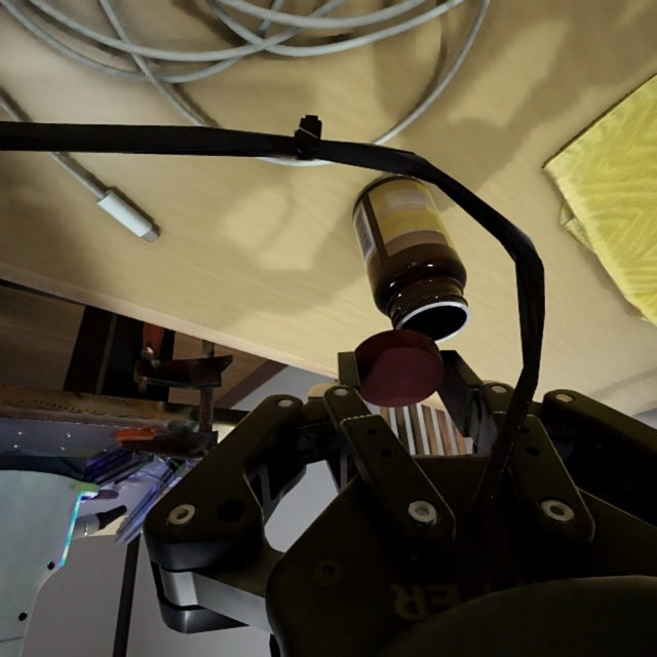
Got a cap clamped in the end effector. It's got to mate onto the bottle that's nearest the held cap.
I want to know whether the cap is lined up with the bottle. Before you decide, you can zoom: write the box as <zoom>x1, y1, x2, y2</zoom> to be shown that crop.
<zoom>280, 220, 540, 480</zoom>
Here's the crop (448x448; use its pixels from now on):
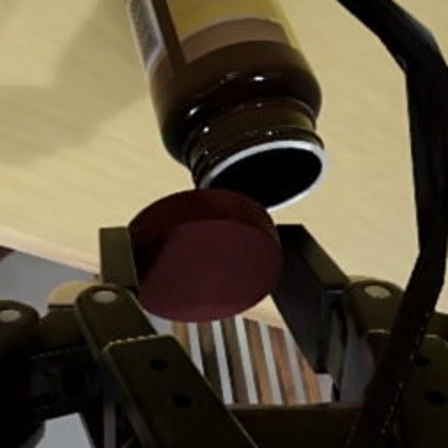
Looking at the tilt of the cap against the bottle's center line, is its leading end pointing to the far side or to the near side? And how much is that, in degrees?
far side, 17 deg
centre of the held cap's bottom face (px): (197, 245)
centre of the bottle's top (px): (263, 183)
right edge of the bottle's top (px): (329, 163)
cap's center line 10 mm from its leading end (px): (203, 274)
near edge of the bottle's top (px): (256, 148)
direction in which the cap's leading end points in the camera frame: [-0.01, -0.66, 0.75]
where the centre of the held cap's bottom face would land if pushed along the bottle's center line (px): (185, 204)
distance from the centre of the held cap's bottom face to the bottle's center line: 21.6 mm
